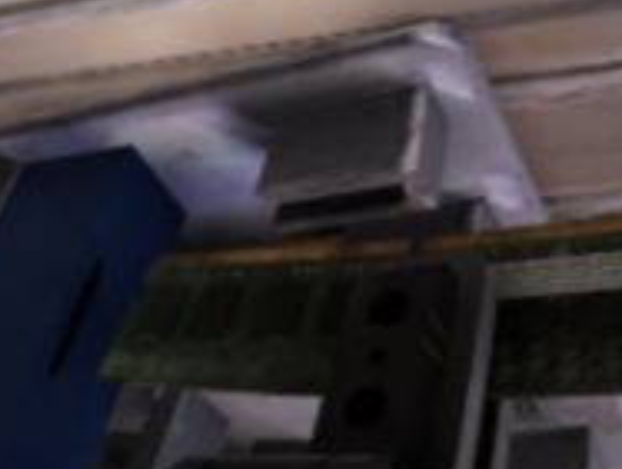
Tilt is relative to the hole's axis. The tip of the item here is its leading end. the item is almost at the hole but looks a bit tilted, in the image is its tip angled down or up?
its tip is angled up.

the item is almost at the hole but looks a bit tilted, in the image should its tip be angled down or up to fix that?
its tip should be angled down.

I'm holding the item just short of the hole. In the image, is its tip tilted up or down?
Up

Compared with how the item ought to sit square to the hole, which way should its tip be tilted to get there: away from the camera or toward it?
Toward it
